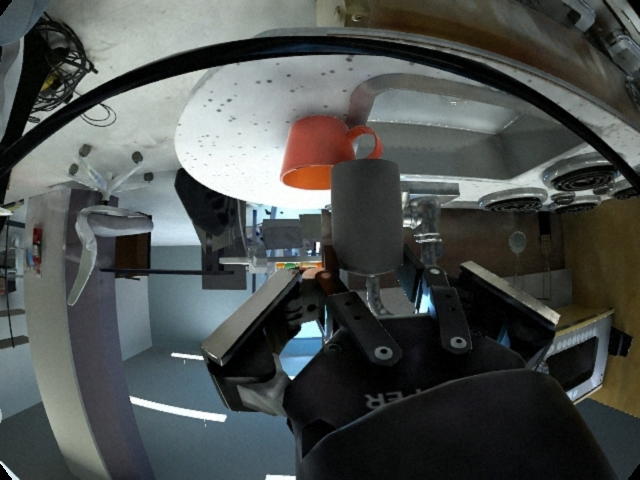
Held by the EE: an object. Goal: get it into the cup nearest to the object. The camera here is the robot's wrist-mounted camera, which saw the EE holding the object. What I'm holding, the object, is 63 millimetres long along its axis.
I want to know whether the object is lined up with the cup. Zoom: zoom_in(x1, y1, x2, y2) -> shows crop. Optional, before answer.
zoom_in(220, 0, 580, 360)
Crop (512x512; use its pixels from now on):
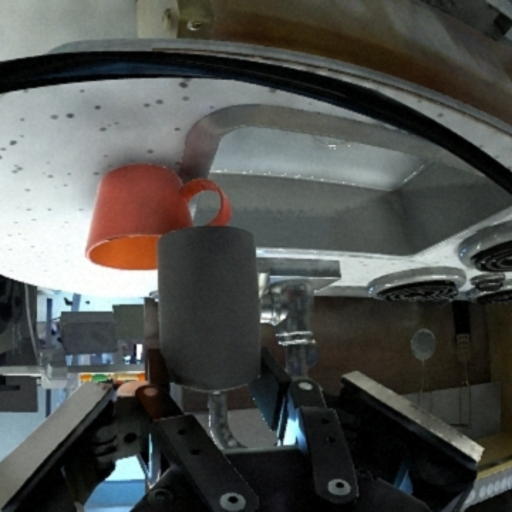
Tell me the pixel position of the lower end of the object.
(205, 240)
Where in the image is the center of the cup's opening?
(142, 255)
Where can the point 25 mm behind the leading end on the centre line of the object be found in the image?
(208, 297)
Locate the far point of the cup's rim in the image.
(146, 270)
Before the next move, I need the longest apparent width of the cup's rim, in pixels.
106
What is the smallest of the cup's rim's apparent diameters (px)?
33
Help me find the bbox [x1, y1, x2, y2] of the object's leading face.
[156, 224, 254, 253]
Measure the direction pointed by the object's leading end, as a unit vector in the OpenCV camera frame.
[-0.03, -1.00, 0.03]
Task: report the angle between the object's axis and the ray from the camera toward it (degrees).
73.7
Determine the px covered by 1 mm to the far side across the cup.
0.6
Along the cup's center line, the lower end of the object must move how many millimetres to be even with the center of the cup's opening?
3.4 mm
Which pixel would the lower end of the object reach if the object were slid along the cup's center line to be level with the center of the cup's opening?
(204, 233)
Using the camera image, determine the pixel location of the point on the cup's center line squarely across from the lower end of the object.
(142, 261)
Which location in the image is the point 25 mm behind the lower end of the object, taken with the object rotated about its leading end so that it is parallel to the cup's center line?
(209, 296)
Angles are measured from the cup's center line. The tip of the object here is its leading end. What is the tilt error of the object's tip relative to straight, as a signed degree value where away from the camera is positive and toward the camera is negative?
-4.0°
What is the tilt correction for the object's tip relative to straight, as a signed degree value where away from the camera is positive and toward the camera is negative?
+4.0°
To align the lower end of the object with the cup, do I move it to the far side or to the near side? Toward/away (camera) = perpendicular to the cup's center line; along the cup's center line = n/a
far side
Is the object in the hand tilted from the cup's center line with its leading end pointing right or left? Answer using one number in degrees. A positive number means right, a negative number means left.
0.1
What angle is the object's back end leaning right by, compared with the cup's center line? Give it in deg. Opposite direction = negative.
-0.1
